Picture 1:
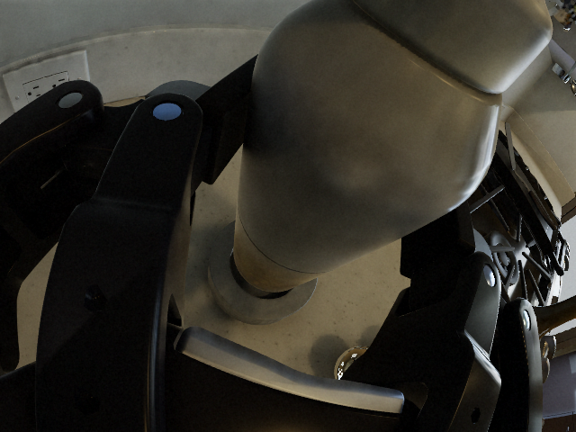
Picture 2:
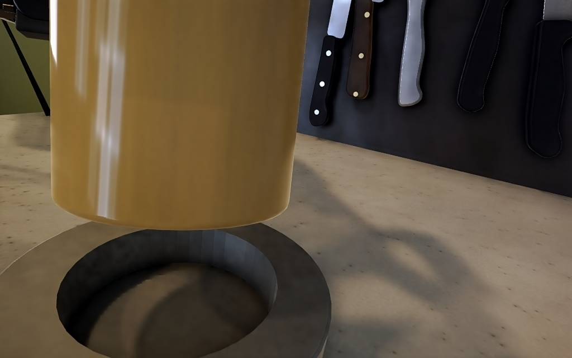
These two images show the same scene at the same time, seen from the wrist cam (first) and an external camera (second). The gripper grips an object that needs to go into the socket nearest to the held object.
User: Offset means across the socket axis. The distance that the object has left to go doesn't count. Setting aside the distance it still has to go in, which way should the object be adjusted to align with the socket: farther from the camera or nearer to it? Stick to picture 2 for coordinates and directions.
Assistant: Nearer
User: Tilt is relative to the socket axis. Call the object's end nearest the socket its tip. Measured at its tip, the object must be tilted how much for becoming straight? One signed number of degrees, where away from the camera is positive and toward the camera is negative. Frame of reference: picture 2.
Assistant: +11°
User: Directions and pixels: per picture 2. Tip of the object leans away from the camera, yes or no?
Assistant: No
